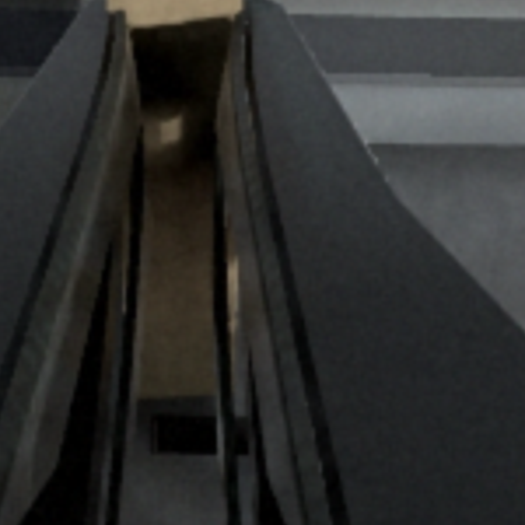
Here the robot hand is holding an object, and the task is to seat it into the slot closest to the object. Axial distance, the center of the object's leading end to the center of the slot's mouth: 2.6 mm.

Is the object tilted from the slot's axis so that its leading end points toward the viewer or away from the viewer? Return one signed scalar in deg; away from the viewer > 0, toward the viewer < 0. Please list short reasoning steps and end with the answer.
If it were straight, the object would be seen about 27° from end-on
It's seen about 38° from end-on
Its back end leans 38 - 27 = 11° away from the viewer, so its leading end points toward the viewer
Answer: -11
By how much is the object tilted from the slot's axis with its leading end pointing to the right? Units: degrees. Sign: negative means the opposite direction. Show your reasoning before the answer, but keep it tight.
Leading end at (181, 387)
30 mm back along its center line: (175, 171)
If it were straight, that would be at (177, 216)
The difference has a component of 1.8 px to the left
At about 10.33 px/mm, that's 1.8 / 10.33 = 0.2 mm
Its back end leans asin(0.2 / 30) = 0° that way
Answer: 0
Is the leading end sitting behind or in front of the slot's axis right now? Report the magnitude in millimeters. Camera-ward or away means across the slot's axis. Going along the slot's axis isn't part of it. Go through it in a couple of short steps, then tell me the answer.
Leading end at (181, 387), slot at (213, 434)
Gap along the axis ≈ 2.6 mm
Pushed straight in, it lands at (182, 399)
Its miss has a component of 35.2 px away from the viewer
Scale that way ≈ 9.66 px/mm
Offset = 35.2 / 9.66 = 3.6 mm
Answer: 3.6 mm behind
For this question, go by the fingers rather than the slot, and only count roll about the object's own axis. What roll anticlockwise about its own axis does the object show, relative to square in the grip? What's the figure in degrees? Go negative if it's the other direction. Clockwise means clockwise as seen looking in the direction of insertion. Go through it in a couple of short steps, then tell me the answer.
Across its leading end, its midline runs from (129, 386) to (234, 388)
Square in the fingers, that would run from (129, 387) to (234, 387)
So it's rolled about 1° clockwise
Answer: -1
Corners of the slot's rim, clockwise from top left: (155, 415), (270, 417), (272, 454), (154, 452)
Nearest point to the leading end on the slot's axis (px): (213, 422)
